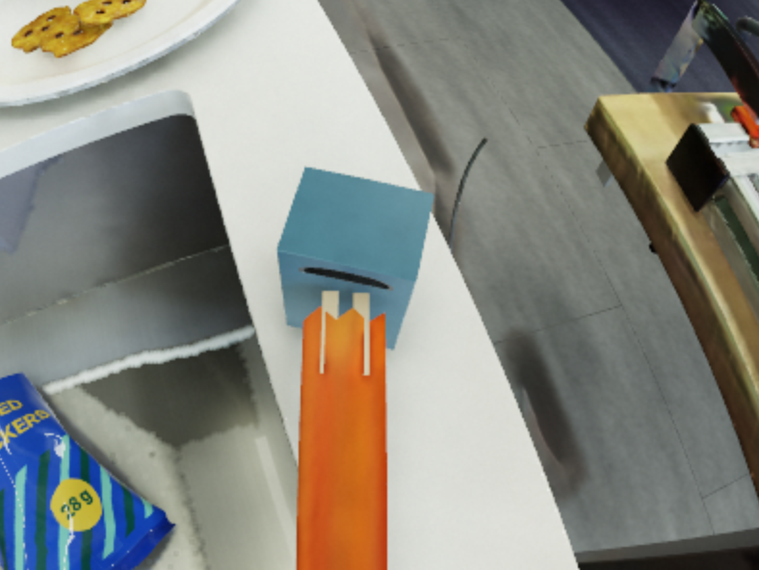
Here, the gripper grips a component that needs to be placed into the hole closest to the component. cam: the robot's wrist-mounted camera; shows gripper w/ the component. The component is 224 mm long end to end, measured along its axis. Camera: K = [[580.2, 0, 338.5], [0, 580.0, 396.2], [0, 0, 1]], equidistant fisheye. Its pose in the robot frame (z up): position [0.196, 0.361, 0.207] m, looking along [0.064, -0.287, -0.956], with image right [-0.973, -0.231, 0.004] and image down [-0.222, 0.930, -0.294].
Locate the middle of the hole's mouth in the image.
(345, 276)

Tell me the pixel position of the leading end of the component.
(345, 293)

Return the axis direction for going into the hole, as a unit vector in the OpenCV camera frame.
[0.23, -0.93, 0.29]

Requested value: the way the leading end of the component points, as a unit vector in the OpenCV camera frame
[0.02, -0.95, 0.30]

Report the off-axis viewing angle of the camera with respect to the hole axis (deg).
61.7°

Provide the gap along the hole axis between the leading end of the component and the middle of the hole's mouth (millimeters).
1.5 mm

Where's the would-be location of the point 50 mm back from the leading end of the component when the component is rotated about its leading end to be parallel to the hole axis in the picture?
(306, 443)

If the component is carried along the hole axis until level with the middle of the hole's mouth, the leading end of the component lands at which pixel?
(346, 289)

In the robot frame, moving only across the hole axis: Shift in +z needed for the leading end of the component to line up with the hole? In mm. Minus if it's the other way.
8.7

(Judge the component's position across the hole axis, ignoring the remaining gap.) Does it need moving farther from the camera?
No.

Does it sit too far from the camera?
Yes.

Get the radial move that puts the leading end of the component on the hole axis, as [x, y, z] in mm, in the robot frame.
[0.4, 0.0, 8.7]

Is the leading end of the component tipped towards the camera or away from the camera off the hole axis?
Away

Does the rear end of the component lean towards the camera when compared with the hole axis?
Yes

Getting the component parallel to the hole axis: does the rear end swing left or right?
Left

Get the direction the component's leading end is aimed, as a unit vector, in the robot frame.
[0.22, -0.98, -0.01]

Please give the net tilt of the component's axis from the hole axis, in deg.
12.5°
